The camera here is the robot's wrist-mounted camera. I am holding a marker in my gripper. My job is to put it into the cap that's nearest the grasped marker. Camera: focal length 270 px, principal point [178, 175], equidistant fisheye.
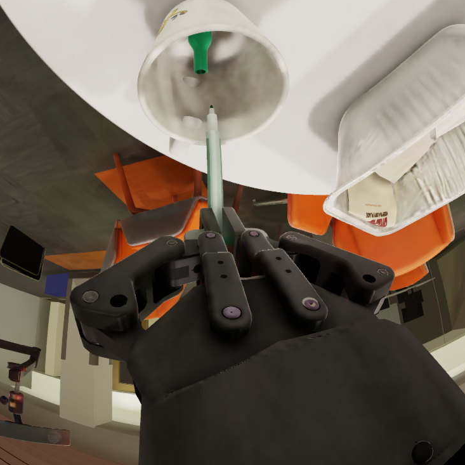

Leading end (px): [211, 105]
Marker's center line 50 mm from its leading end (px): [214, 173]
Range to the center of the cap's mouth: 20.7 cm
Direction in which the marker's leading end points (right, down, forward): [-0.01, -0.98, 0.21]
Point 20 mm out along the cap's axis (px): [201, 96]
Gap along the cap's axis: 27 mm
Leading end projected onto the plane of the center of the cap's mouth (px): [210, 71]
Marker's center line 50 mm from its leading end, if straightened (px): [213, 174]
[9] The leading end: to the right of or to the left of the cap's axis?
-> Right
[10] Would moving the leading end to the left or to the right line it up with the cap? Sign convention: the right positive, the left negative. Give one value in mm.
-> -7
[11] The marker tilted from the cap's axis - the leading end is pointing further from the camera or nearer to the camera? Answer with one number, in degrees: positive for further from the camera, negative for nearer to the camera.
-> 9
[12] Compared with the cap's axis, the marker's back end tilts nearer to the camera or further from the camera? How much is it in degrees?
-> Nearer, 9°
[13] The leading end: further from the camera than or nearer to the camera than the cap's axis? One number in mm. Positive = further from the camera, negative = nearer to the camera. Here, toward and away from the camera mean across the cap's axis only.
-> -1
